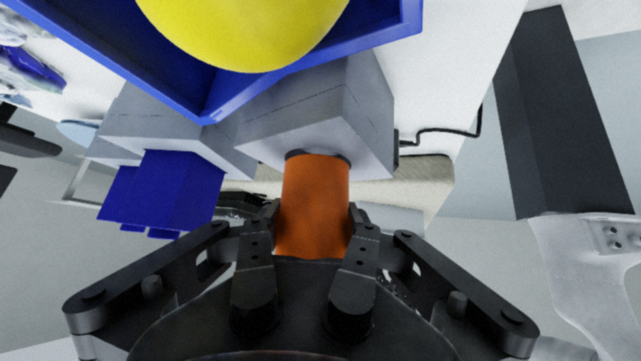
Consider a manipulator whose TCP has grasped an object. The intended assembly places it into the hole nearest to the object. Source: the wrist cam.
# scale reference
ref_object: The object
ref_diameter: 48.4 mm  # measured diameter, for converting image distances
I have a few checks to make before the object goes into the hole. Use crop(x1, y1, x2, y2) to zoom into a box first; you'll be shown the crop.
crop(210, 80, 420, 290)
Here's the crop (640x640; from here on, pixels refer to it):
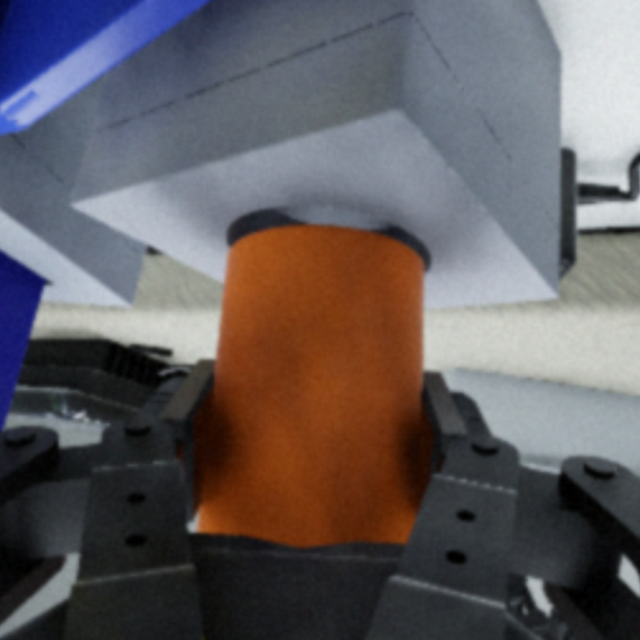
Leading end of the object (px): x=325, y=264
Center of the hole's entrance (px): x=328, y=255
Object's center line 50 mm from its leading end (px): x=313, y=473
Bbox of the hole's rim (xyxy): [226, 207, 430, 291]
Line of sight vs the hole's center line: 68°
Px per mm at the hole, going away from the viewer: 1.5
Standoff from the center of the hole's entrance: 4.7 mm
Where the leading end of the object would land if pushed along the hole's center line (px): x=328, y=247
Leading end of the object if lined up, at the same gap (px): x=325, y=271
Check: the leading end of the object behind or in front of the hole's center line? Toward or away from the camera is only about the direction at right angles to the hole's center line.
In front
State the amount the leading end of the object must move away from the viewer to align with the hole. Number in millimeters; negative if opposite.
4.9
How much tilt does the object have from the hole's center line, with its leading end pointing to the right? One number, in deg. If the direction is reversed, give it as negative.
-4
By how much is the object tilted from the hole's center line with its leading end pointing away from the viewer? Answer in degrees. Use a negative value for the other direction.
-1
